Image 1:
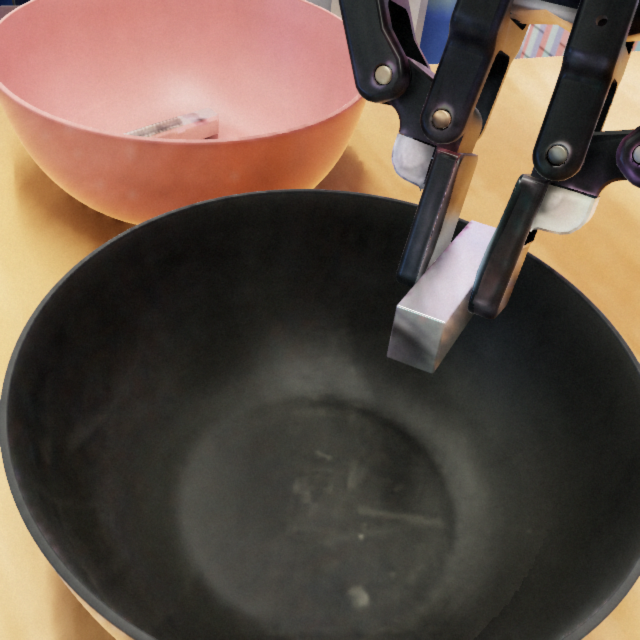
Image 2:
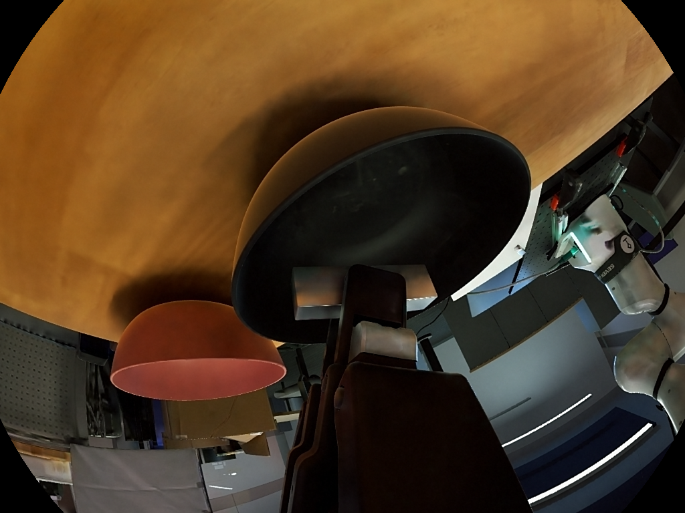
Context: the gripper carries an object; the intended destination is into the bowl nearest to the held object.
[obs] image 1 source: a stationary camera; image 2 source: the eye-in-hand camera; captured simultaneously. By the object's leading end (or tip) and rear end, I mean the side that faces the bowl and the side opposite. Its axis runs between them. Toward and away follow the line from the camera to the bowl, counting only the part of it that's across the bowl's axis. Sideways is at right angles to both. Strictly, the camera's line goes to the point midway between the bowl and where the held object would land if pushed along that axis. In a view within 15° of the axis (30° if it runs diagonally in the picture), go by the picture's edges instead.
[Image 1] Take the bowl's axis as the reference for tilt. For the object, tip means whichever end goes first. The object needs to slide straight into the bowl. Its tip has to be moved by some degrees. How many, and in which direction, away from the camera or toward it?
8 degrees, away from the camera.
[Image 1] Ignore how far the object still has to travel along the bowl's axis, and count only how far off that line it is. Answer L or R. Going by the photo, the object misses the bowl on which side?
R
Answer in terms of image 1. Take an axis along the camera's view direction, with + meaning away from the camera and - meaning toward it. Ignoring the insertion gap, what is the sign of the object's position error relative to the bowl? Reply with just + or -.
+
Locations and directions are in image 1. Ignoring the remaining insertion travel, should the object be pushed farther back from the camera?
No.
